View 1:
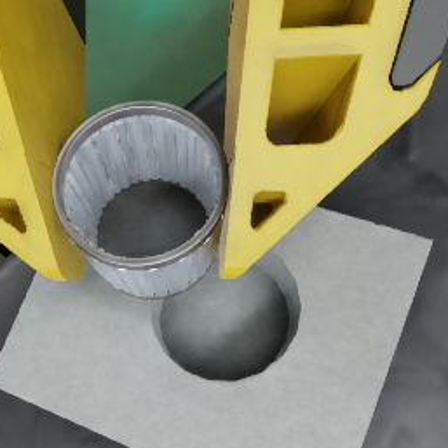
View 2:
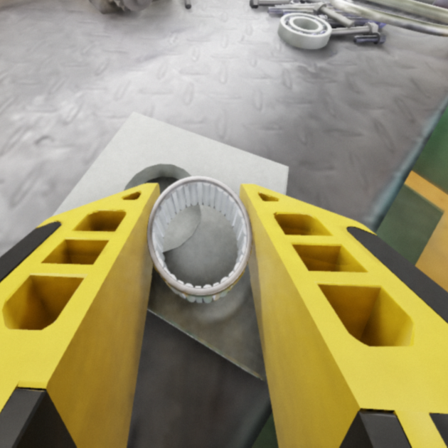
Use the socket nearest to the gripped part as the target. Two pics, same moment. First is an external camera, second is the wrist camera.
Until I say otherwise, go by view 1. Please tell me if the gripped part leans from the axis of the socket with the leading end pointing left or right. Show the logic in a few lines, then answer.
Leading end at (154, 237)
20 mm back along its center line: (141, 188)
If it were straight, that would be at (134, 188)
The difference has a component of 7.1 px right
At about 5.37 px/mm, that's 7.1 / 5.37 = 1.3 mm
Its upper end leans asin(1.3 / 20) = 4° that way, so its leading end points left
So: left

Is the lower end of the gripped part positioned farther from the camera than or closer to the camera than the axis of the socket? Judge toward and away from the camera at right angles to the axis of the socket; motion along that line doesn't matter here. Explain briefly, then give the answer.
View 1: leading end at (154, 237), socket at (223, 306)
View 2: leading end at (200, 245), socket at (161, 202)
Let g be the gap along the axis, d the offset away from view 1's camera, and s the offset to the right in view 1
s ≈ -12.3 mm
In view 1 it looks 16.3 mm out along the axis: 0.25 g + 0.93 d + 0.28 s = 16.3
In view 2 it looks -17.4 mm out along the axis: 0.36 g - 0.93 d + 0.03 s = -17.4
Solving: g = 4.4 mm, d = 20.0 mm
So: farther
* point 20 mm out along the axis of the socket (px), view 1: (224, 279)
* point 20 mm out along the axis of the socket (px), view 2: (157, 181)
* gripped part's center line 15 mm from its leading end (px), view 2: (199, 233)
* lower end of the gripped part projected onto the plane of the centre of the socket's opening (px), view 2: (199, 248)
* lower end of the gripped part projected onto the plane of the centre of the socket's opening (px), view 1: (157, 245)

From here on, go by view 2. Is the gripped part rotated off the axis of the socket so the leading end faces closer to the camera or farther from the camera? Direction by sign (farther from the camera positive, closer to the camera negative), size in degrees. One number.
0
